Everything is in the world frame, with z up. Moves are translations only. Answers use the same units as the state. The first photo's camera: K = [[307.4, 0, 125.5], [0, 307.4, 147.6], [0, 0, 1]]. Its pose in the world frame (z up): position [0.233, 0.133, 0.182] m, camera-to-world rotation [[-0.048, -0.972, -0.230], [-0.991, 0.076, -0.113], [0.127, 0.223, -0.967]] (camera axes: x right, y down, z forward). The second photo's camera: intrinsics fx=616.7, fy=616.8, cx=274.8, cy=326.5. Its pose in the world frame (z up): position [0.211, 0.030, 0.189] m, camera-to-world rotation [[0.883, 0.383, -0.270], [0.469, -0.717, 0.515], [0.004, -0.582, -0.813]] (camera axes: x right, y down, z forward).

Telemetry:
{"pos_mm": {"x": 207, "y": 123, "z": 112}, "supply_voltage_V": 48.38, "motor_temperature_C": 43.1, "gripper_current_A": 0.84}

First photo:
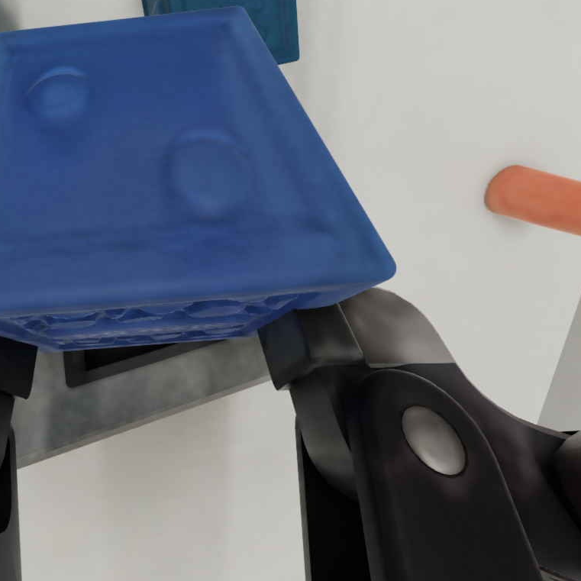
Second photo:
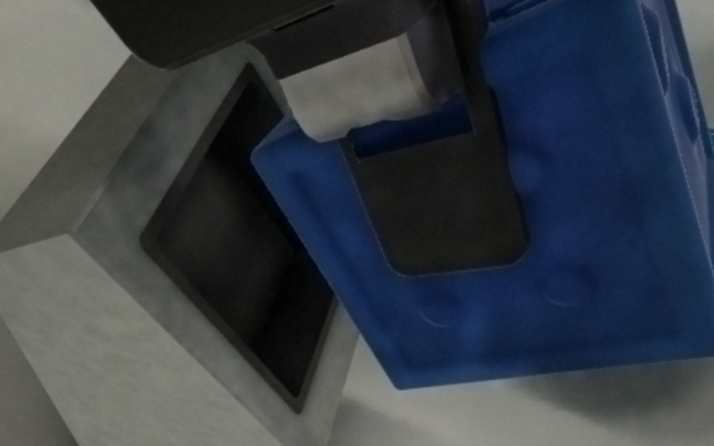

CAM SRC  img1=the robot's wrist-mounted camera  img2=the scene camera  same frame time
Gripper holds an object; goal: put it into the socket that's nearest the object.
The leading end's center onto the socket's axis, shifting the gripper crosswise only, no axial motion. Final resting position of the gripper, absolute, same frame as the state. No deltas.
{"x": 209, "y": 125, "z": 108}

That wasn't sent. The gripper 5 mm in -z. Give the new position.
{"x": 207, "y": 123, "z": 107}
